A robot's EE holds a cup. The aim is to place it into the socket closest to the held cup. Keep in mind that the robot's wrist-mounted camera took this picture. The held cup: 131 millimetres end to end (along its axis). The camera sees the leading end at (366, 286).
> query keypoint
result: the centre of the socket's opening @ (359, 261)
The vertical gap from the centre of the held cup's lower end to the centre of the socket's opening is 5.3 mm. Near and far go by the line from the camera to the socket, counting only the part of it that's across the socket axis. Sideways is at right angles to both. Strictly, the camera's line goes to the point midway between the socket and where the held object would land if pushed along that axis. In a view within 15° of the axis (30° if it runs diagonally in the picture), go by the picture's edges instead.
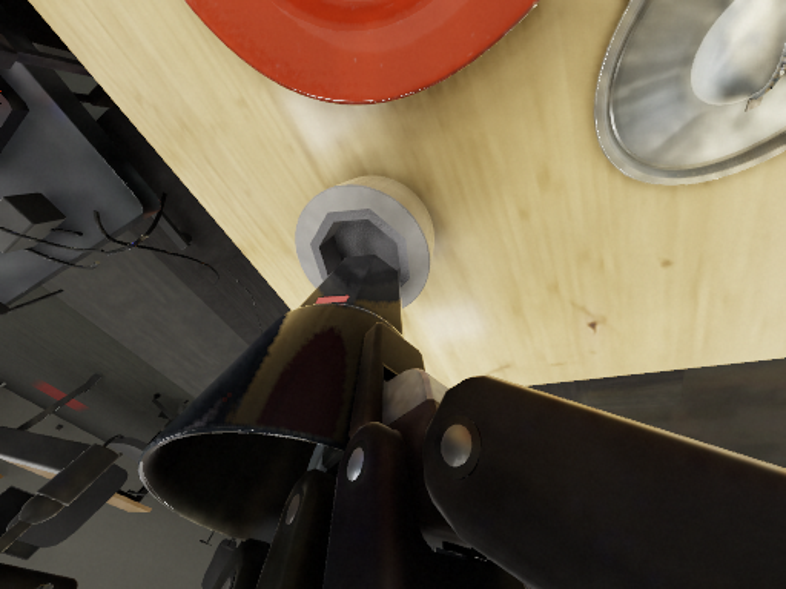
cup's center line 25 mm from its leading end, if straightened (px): (355, 305)
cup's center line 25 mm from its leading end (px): (361, 304)

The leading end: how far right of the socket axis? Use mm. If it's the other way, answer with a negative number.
+15.1

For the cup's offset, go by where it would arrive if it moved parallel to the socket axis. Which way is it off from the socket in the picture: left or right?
Right

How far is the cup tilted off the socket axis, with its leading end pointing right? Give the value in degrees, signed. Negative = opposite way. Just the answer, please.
-5.1

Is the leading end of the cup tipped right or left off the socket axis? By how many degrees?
5.1° left
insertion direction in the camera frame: [0.21, -0.55, 0.81]

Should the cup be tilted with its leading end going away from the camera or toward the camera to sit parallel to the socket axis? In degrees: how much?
8.5° toward

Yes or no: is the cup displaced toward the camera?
No
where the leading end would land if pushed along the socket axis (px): (369, 283)
